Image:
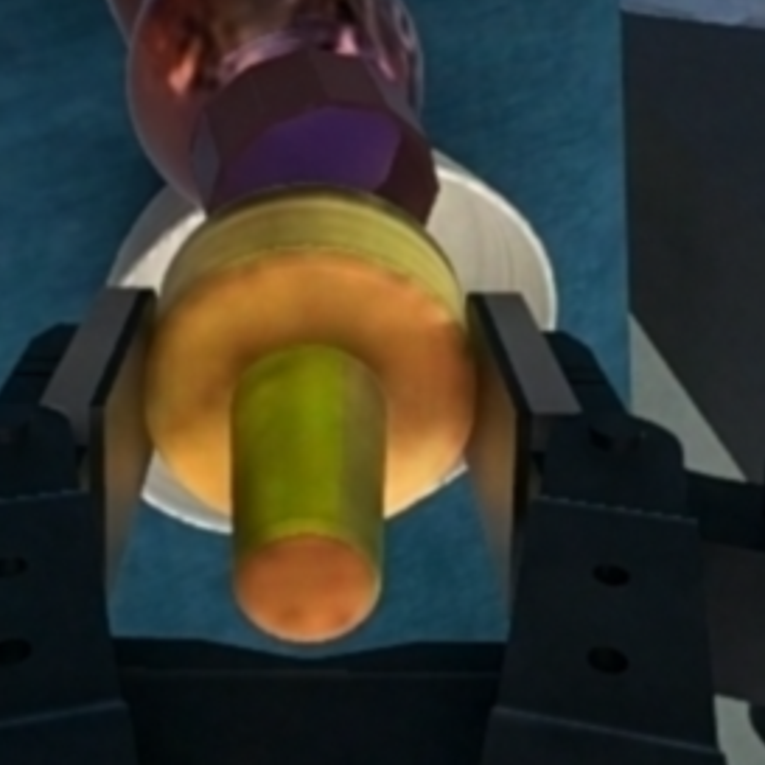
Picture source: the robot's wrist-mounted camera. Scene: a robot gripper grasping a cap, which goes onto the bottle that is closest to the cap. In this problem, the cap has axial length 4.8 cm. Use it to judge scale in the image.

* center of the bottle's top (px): (325, 202)
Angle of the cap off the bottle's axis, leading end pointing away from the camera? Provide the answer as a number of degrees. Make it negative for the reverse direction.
11
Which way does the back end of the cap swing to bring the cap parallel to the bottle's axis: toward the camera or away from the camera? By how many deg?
away, 11°
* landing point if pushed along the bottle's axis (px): (283, 236)
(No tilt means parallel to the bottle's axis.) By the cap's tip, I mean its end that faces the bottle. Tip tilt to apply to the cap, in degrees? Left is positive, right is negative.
+10°
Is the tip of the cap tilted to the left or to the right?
The tip is tilted to the right.
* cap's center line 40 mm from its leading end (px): (307, 531)
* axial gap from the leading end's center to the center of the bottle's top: 17 mm
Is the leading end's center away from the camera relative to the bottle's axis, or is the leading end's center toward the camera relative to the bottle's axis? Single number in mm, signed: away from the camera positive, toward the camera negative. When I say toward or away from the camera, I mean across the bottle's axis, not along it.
3
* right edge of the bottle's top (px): (435, 159)
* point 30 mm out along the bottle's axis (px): (381, 340)
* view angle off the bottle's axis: 38°
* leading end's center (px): (310, 313)
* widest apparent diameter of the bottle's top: 238 px
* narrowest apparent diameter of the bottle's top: 189 px
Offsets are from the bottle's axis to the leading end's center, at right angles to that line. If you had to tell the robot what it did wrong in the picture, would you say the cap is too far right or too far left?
I'd say it's too far left.
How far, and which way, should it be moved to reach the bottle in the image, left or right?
7 mm right
